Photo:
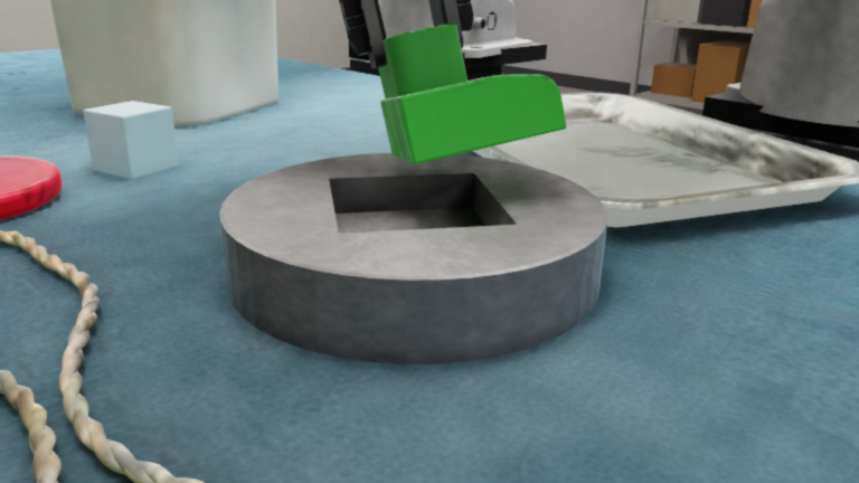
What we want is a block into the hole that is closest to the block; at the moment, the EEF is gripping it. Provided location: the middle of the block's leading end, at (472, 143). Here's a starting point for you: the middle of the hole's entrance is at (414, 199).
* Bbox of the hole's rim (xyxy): [328, 173, 517, 233]
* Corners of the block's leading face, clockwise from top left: (392, 155), (518, 126), (568, 128), (414, 165)
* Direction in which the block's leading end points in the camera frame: [0.21, 0.95, 0.21]
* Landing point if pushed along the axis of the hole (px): (470, 183)
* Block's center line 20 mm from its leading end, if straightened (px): (474, 97)
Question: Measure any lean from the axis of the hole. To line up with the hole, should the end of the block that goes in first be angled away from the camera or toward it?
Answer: away
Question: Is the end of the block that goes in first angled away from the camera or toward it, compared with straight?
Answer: toward
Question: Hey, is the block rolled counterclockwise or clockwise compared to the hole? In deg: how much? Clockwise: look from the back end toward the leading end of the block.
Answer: 1° counterclockwise
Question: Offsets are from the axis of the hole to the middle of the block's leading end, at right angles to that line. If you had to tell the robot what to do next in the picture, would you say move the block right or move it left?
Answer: I'd say move it left.
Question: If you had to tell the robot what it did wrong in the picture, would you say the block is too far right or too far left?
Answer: I'd say it's too far right.
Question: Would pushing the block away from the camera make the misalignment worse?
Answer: Yes
